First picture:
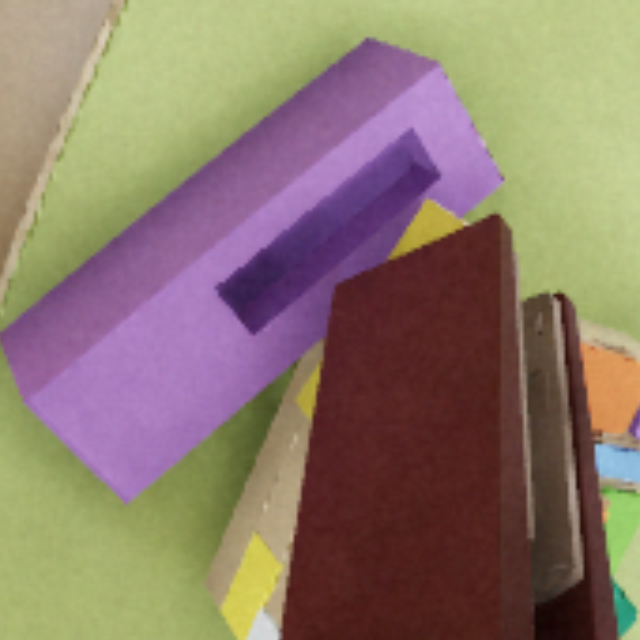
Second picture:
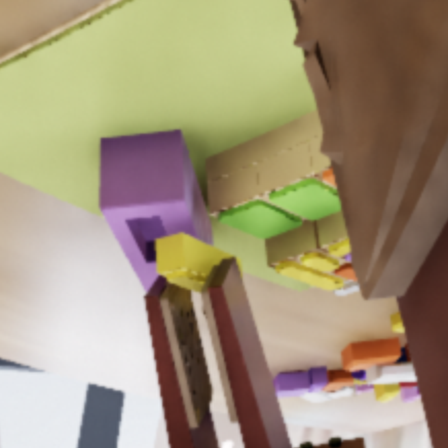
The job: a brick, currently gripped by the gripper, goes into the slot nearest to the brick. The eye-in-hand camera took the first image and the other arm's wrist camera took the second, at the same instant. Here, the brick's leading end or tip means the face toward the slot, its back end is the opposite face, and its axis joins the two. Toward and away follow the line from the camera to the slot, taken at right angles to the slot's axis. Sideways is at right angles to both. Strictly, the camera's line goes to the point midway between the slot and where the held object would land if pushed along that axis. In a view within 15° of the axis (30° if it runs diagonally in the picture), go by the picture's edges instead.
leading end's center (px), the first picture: [382, 312]
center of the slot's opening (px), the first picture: [332, 231]
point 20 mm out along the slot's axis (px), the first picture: [408, 285]
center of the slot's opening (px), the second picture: [152, 240]
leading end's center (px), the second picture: [199, 249]
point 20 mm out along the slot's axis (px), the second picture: [153, 308]
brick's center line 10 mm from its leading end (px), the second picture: [202, 284]
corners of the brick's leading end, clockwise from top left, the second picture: [155, 239], [182, 232], [240, 258], [215, 265]
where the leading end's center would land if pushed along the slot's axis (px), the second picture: [199, 238]
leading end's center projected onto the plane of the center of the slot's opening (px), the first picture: [369, 302]
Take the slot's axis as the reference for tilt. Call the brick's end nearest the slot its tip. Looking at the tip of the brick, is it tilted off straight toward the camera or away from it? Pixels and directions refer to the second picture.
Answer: Toward
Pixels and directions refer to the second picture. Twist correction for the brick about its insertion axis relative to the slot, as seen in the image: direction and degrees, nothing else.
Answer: clockwise 22°
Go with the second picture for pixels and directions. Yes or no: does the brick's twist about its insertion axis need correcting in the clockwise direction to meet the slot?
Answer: Yes
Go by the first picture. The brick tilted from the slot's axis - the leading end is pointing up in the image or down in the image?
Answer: up
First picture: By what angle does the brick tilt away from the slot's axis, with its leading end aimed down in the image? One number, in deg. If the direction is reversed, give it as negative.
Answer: -4
